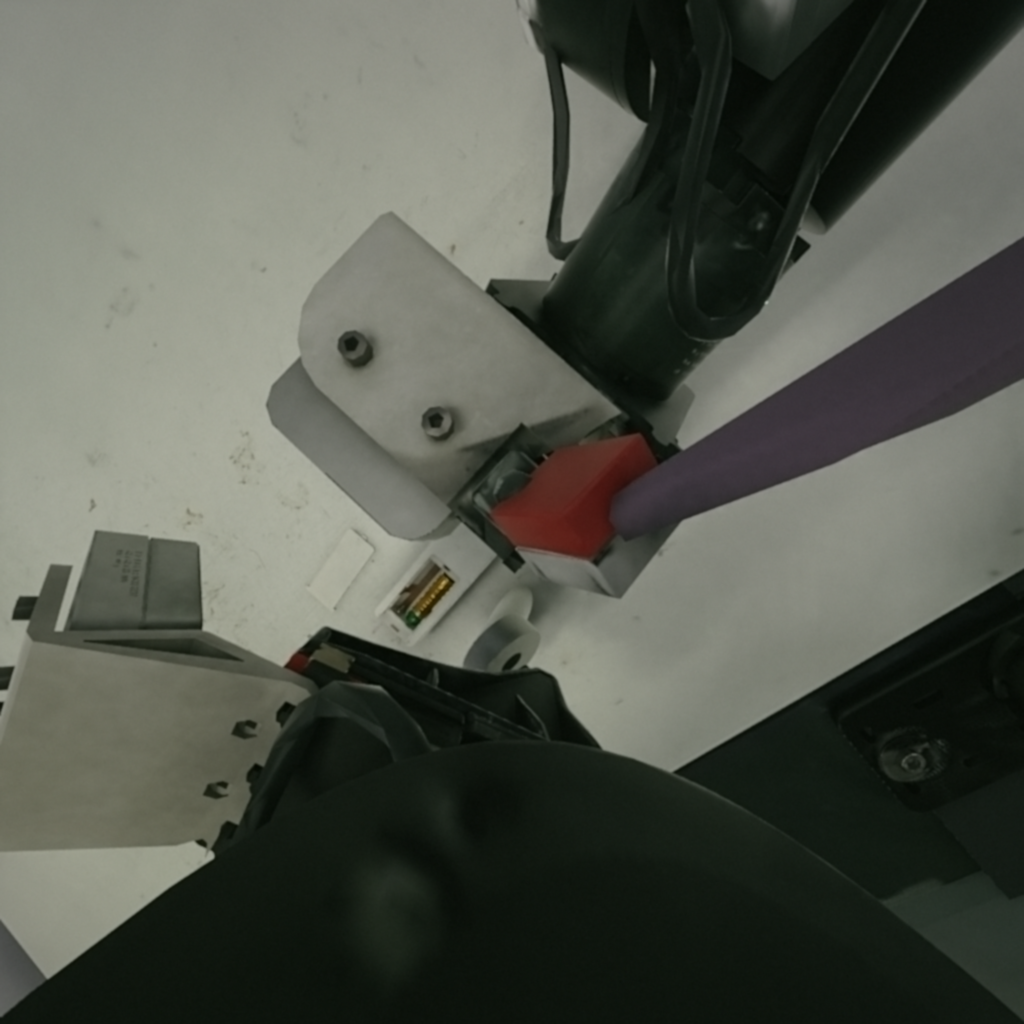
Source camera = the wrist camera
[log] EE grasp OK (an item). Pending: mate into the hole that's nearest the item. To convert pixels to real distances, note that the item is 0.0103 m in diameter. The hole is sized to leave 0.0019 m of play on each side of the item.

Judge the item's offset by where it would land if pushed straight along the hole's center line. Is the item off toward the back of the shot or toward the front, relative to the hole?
Toward the front
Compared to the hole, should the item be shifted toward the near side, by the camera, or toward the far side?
Toward the far side, 9.0 mm.
